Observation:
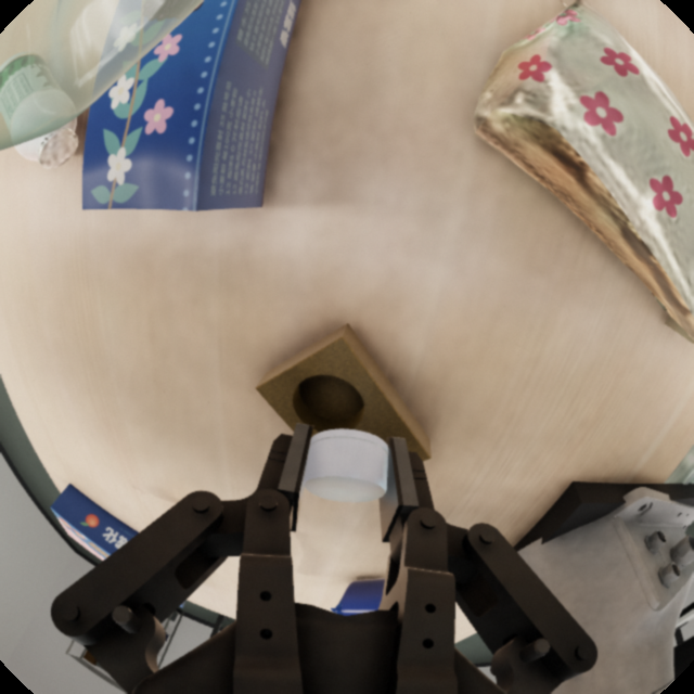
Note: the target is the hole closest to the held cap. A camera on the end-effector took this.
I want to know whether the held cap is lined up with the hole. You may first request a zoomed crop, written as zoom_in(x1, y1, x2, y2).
zoom_in(240, 320, 460, 540)
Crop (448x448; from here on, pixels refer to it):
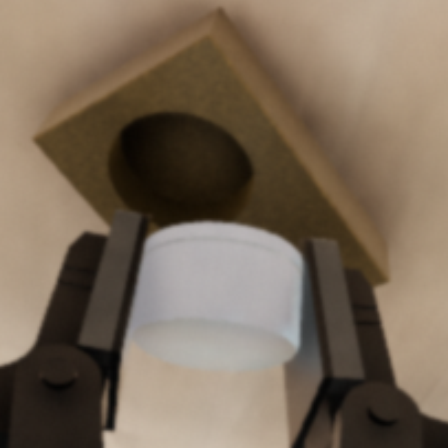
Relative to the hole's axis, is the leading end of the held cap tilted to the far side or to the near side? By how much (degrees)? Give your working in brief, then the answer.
If it were straight, the held cap would be seen about 45° from end-on
It's seen about 64° from end-on
Its back end leans 64 - 45 = 19° to the far side, so its leading end points to the near side
So: Near side, 19°
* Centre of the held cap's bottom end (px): (222, 260)
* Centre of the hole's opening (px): (179, 175)
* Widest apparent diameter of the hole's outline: 149 px
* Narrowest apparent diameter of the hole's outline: 116 px
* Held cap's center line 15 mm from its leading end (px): (214, 334)
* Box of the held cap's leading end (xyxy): [142, 221, 303, 292]
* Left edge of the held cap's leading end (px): (141, 248)
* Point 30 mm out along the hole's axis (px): (147, 271)
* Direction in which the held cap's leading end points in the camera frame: [0.09, -0.72, 0.69]
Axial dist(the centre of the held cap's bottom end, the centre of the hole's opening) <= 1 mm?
No
